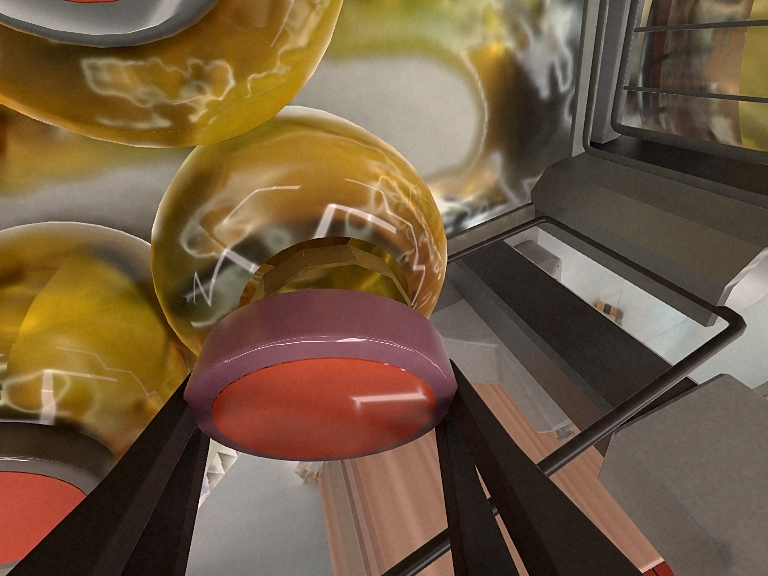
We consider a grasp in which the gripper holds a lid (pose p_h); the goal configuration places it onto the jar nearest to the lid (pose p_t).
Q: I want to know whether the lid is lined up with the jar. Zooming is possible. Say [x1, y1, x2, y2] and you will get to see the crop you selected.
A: [170, 100, 580, 510]
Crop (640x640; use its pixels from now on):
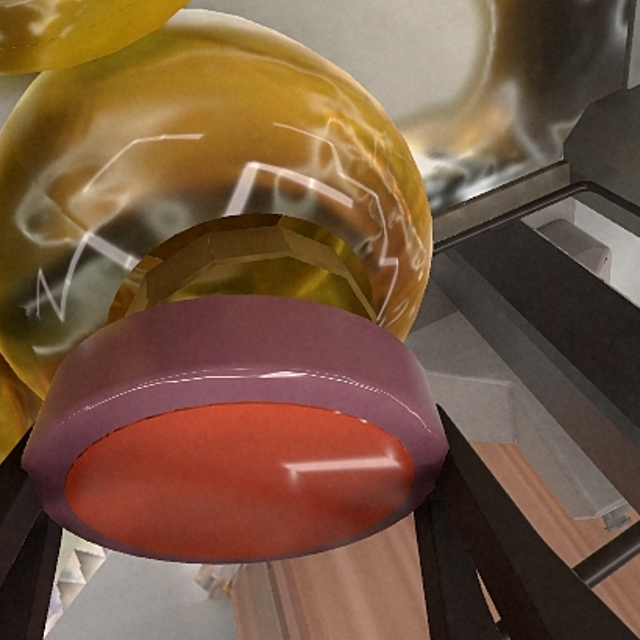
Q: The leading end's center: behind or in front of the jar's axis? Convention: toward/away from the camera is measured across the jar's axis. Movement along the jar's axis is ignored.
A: in front
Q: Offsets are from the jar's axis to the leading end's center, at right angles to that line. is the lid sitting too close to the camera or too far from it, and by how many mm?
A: too close to the camera, 6.5 mm
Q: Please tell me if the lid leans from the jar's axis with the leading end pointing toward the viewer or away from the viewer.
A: toward
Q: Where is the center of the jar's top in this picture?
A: x=257, y=363
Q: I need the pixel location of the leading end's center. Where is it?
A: x=249, y=423
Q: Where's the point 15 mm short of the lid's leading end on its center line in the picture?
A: x=248, y=497
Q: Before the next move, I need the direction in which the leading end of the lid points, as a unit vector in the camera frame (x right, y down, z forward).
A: [-0.10, -0.70, 0.70]
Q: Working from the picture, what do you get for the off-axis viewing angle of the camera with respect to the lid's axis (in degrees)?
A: 59 degrees
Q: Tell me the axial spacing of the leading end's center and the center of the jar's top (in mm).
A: 22.7 mm
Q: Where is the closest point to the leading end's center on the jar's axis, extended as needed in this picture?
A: x=280, y=435
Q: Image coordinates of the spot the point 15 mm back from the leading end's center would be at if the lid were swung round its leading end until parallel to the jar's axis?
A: x=266, y=486
